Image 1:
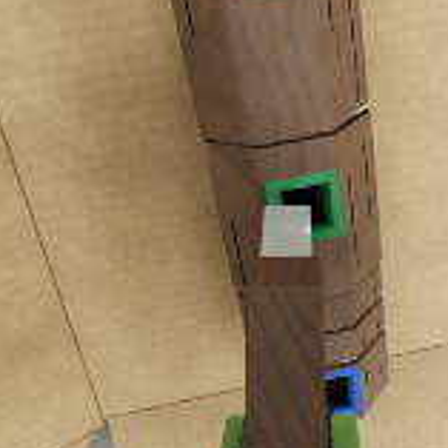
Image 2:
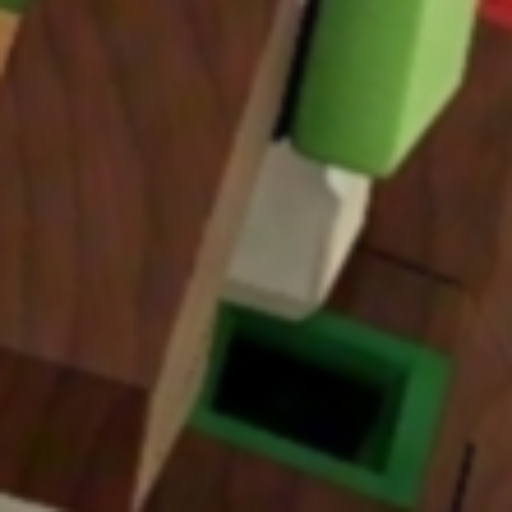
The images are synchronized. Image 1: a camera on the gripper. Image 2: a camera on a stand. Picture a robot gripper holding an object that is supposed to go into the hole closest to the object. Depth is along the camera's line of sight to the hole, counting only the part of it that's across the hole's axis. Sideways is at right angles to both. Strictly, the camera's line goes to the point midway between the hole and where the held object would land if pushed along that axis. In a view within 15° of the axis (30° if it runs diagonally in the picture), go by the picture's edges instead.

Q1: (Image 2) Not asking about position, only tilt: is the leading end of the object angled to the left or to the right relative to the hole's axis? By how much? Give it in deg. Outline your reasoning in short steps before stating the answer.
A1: Leading end at [260, 278]
10 mm back along its center line: [280, 172]
If it were straight, that would be at [303, 177]
The difference has a component of 23.5 px to the left
At about 13.29 px/mm, that's 23.5 / 13.29 = 1.8 mm
Its rear end leans asin(1.8 / 10) = 10° that way, so its leading end points to the right
Answer: 10° right

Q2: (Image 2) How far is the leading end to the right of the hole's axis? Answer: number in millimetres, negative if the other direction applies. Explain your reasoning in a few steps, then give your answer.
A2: Leading end at [260, 278], hole at [305, 386]
Gap along the axis ≈ 6.9 mm
Pushed straight in, it lands at [230, 346]
Its miss has a component of 84.5 px to the left
Scale that way ≈ 13.08 px/mm
Offset = 84.5 / 13.08 = 6.5 mm
Answer: -6.5

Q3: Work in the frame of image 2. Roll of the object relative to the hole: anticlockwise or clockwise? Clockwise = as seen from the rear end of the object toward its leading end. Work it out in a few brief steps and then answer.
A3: Across its leading end, its midline runs from [197, 259] to [323, 296]
Matched to the hole, that would run from [195, 263] to [324, 292]
So it's rolled about 6° clockwise
Answer: clockwise

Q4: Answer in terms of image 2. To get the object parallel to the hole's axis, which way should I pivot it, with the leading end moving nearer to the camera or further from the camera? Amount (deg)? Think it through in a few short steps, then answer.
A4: Leading end at [260, 278]
10 mm back along its center line: [280, 172]
If it were straight, that would be at [303, 177]
The difference has a component of 3.0 px nearer to the camera
At about 7.21 px/mm, that's 3.0 / 7.21 = 0.4 mm
Its rear end leans asin(0.4 / 10) = 2° that way, so its leading end points further from the camera
Answer: 2° nearer

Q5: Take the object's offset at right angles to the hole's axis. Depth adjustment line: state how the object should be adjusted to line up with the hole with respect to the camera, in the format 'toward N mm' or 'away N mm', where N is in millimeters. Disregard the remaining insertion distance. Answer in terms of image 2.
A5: toward 1.0 mm

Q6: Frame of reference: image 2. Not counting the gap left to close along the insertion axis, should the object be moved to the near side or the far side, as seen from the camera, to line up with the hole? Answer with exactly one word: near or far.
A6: near
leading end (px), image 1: [287, 219]
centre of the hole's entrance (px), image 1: [305, 209]
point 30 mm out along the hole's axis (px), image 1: [329, 259]
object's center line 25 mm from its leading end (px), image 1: [286, 268]
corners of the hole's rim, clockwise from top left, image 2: [233, 304], [404, 370], [377, 470], [203, 403]
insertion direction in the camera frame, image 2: [-0.35, 0.73, 0.59]
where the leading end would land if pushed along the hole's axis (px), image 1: [283, 209]
